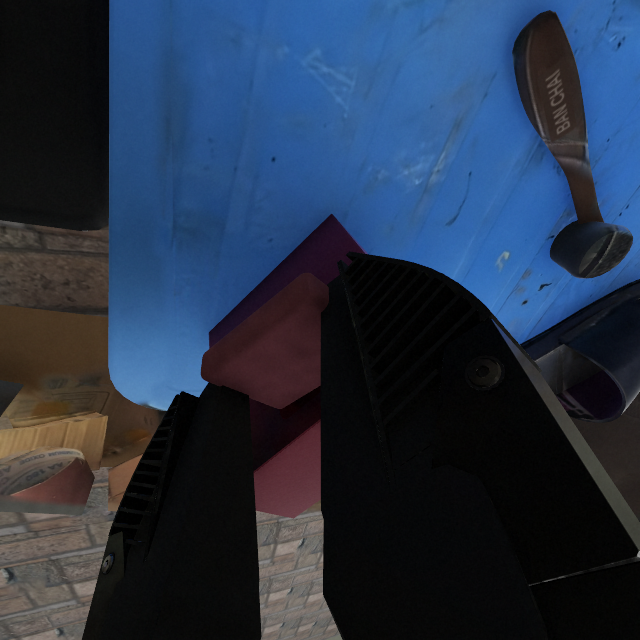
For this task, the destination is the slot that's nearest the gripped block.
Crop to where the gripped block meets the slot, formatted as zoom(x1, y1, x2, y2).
zoom(170, 180, 500, 510)
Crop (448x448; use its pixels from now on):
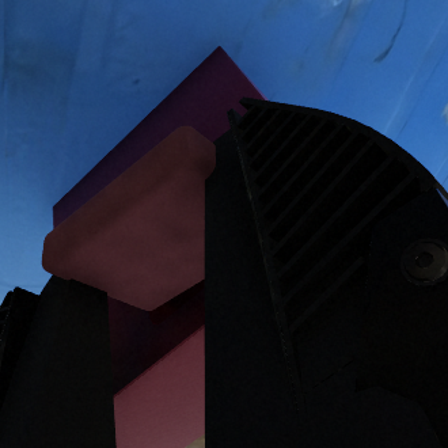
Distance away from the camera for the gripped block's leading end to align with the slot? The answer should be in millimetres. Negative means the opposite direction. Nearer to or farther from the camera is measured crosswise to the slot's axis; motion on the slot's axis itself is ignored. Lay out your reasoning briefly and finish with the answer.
Leading end at (213, 258), slot at (214, 251)
Gap along the axis ≈ 6.3 mm
Pushed straight in, it lands at (227, 267)
Its miss has a component of 19.0 px closer to the camera
Scale that way ≈ 2.4 px/mm
Offset = 19.0 / 2.4 = 7.9 mm
So: 7.9
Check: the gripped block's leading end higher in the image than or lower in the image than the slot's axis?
lower
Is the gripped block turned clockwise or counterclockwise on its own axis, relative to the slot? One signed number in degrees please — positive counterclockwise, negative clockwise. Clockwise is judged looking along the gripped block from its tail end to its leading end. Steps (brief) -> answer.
Across its leading end, its midline runs from (149, 298) to (288, 211)
Matched to the slot, that would run from (152, 313) to (281, 197)
So it's rolled about 12° clockwise
So: -12
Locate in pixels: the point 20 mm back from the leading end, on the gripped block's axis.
(161, 230)
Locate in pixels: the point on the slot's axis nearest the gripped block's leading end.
(201, 242)
